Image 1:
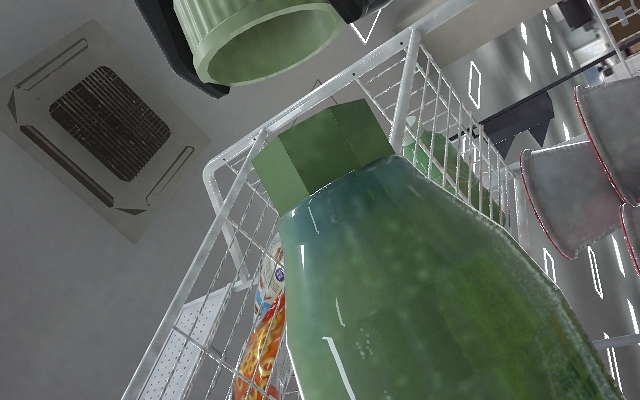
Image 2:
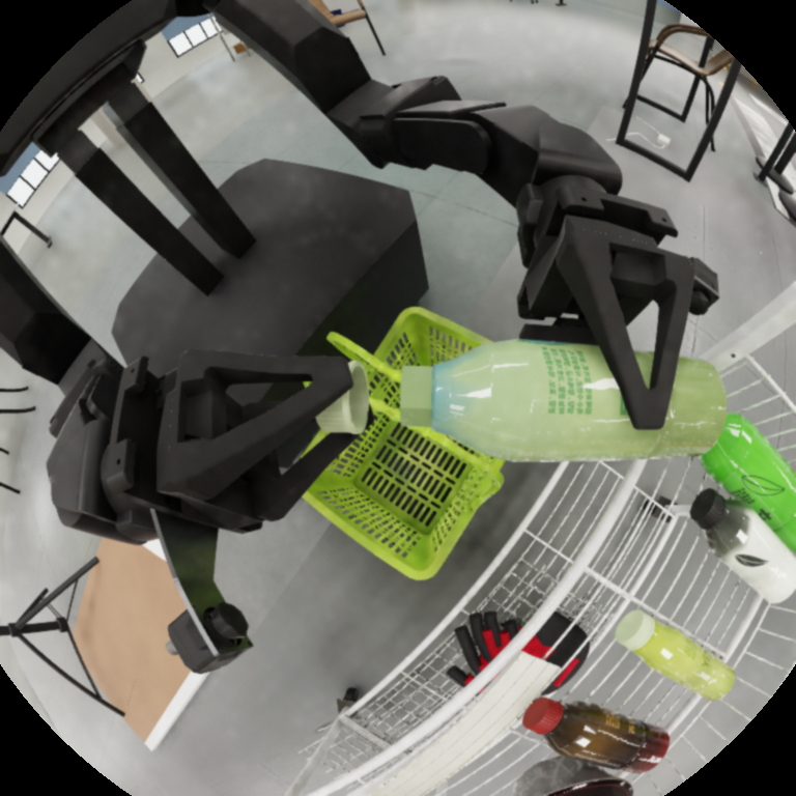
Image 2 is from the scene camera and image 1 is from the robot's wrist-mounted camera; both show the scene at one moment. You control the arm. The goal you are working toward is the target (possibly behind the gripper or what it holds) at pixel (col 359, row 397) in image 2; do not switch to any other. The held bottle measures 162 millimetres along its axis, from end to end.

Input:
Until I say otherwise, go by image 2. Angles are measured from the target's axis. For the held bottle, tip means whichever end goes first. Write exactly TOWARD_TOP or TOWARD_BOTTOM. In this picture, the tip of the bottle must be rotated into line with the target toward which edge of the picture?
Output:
TOWARD_BOTTOM

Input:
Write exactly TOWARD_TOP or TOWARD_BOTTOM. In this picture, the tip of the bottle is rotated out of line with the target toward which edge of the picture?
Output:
TOWARD_TOP

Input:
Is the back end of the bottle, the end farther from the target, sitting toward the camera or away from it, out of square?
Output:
Away from it

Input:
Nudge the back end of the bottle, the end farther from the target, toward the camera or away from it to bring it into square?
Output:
Toward the camera
